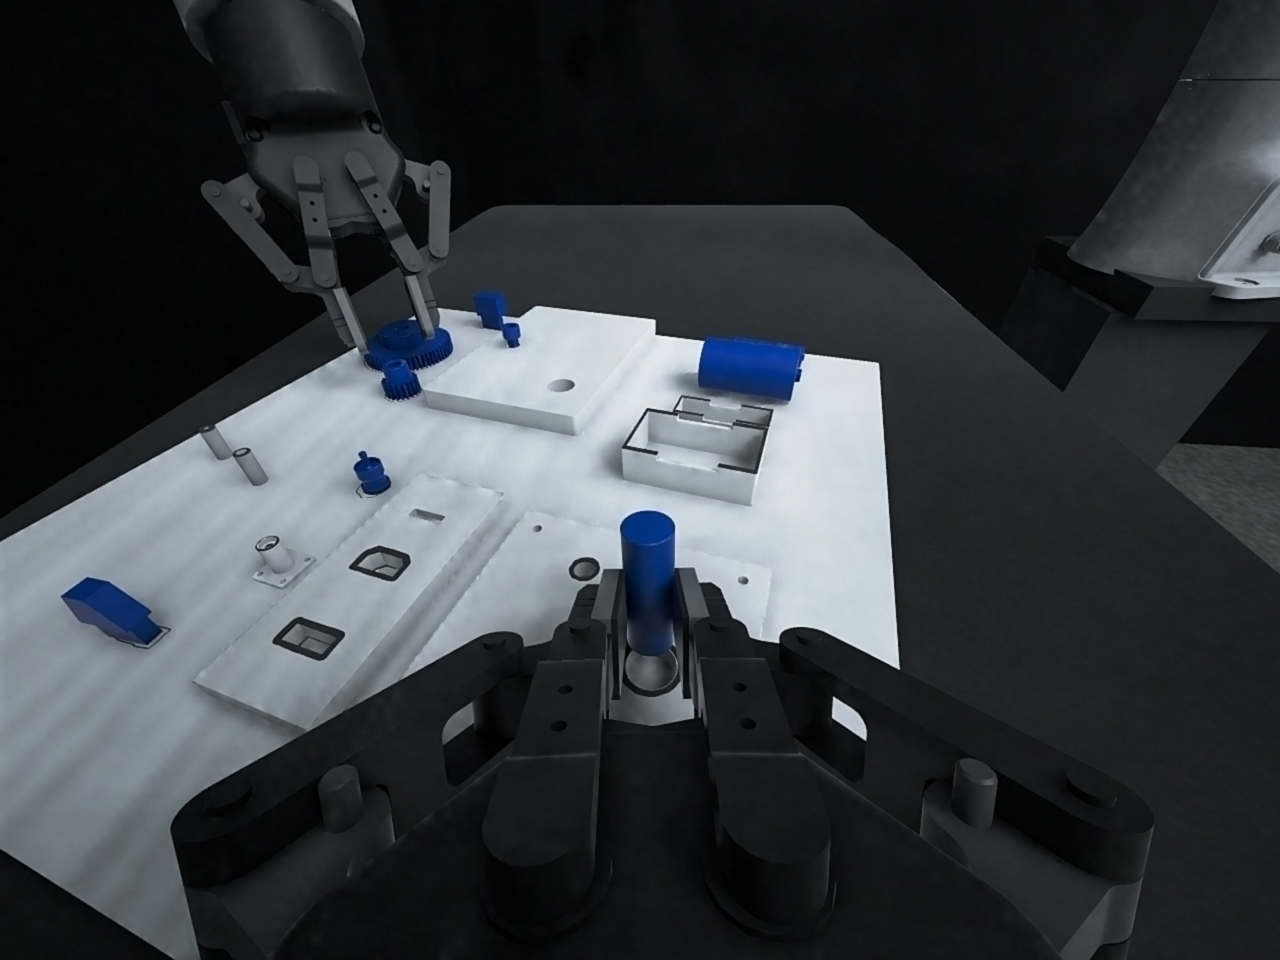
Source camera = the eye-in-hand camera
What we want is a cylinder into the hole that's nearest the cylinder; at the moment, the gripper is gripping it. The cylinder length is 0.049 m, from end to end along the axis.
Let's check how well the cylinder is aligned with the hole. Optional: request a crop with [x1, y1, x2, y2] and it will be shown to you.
[500, 450, 780, 730]
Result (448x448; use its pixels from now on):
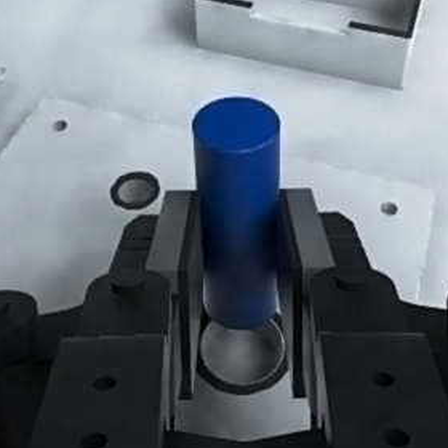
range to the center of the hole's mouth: 17.6 cm
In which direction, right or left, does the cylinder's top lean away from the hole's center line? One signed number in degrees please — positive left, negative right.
1
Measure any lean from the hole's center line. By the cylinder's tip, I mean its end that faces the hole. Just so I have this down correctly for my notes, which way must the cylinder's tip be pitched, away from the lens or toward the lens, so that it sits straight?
Away
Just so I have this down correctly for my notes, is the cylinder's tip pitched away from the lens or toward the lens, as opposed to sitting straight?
Toward
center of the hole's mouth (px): (241, 344)
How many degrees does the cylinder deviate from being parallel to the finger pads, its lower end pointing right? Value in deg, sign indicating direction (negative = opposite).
0
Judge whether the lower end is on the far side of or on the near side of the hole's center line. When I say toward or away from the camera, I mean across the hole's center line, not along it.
far side
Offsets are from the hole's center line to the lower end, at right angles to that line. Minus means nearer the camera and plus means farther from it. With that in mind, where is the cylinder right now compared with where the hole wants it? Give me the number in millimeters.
+8.9 mm
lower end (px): (241, 300)
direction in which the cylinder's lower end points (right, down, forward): [0.03, 0.83, 0.55]
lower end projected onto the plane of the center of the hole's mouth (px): (241, 307)
